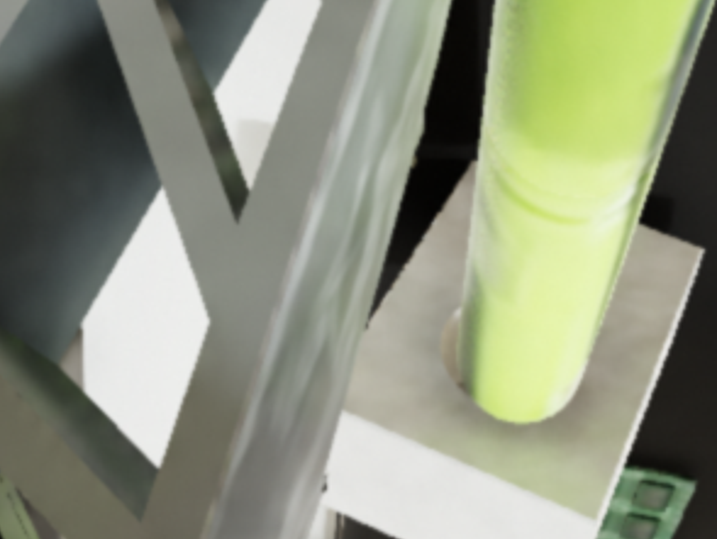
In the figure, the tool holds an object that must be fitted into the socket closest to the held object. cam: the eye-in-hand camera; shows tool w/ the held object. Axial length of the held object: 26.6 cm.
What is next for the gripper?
Tilt the object's back end 15° away from the viewer, pivoting on its leading end. Move the object 2.3 mm to the left and 6.5 mm away from the viewer. Then slide it straight in.
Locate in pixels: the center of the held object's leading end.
(520, 364)
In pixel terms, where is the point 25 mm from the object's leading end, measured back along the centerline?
(536, 296)
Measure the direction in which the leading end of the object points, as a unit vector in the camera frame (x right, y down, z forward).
[-0.10, 0.55, 0.83]
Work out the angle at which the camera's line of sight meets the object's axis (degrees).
21°
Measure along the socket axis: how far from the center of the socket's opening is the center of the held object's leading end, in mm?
6.0 mm
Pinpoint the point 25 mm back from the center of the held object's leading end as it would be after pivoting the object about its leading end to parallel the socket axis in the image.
(545, 255)
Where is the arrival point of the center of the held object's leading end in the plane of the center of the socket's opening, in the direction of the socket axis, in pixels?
(515, 387)
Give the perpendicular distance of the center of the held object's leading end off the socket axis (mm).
6.9 mm
